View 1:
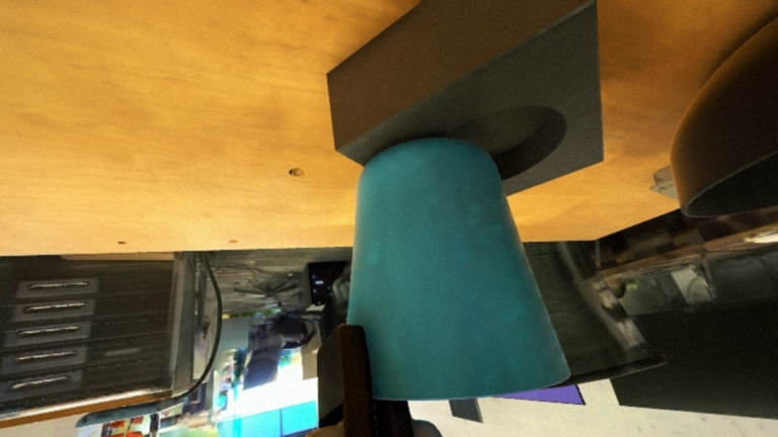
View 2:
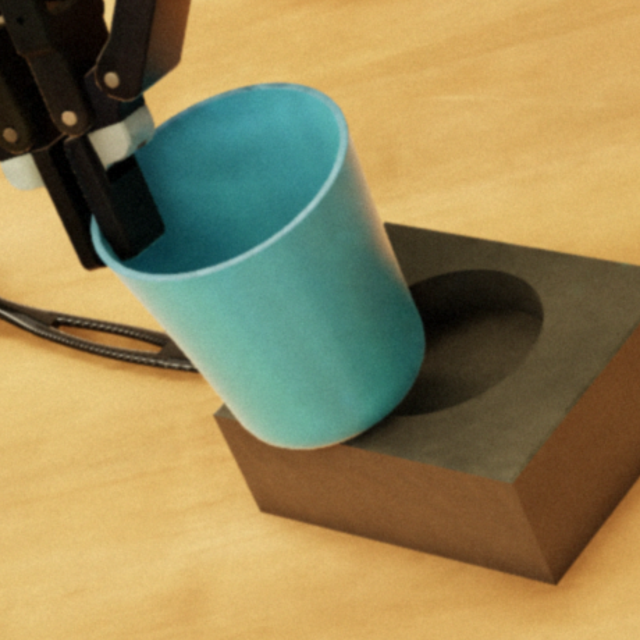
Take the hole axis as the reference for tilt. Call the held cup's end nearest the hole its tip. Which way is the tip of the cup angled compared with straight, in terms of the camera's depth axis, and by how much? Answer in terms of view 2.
Away from the camera, 3.2°
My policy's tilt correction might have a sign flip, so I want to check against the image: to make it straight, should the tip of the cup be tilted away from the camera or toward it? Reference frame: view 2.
The tip should be tilted toward the camera.
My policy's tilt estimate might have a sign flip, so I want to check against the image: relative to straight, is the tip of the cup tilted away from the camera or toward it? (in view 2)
The tip is tilted away from the camera.
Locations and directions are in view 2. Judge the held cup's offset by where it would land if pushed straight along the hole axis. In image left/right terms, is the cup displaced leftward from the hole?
Yes
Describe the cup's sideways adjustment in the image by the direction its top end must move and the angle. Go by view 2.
Right, 4.4°
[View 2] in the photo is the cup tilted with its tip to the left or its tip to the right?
right
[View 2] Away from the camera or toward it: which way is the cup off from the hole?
toward
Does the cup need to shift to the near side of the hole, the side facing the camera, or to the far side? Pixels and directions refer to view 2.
far
